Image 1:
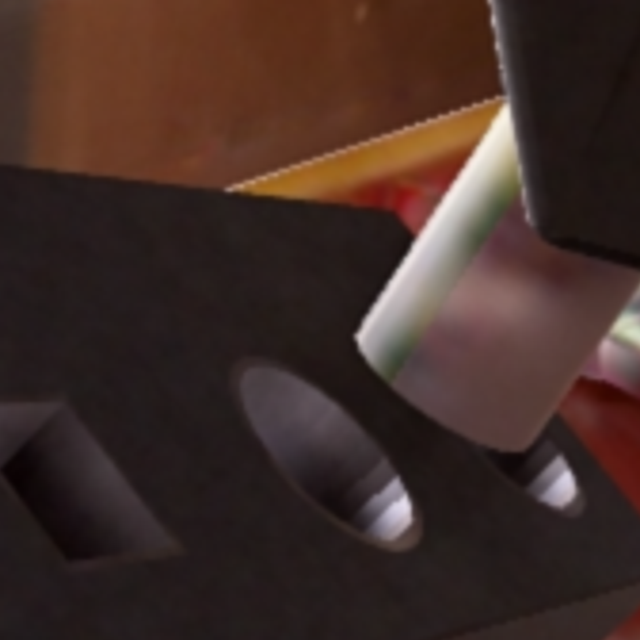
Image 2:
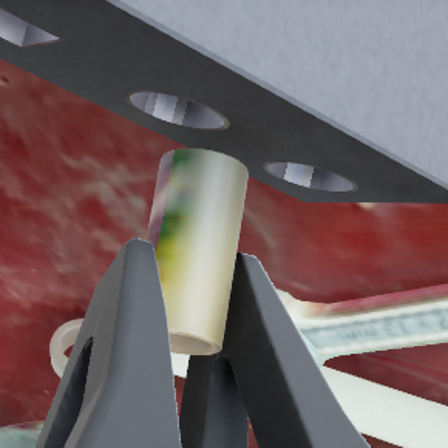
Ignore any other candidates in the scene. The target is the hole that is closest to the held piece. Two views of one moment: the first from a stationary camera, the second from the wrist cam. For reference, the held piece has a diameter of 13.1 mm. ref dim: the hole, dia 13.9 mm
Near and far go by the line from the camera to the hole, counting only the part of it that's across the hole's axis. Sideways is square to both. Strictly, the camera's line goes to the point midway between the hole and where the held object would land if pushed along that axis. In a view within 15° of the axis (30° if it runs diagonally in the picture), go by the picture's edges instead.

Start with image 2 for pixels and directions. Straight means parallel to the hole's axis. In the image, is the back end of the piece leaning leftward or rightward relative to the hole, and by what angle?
Rightward, 4.8°
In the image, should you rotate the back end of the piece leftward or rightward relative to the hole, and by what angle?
Leftward, 4.8°
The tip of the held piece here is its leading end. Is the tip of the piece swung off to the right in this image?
No.
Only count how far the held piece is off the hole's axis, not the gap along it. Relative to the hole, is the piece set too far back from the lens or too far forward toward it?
Too far back from the lens, 5 mm.
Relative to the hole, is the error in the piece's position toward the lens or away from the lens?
Away from the lens
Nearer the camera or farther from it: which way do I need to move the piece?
Nearer the camera.
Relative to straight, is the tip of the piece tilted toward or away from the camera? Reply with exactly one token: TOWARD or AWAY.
AWAY
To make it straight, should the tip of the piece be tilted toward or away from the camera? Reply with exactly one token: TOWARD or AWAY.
TOWARD
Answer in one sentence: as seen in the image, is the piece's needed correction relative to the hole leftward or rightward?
Its needed correction is leftward.
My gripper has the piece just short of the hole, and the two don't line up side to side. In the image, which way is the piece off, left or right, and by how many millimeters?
Right, 6 mm
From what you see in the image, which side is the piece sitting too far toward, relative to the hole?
The right
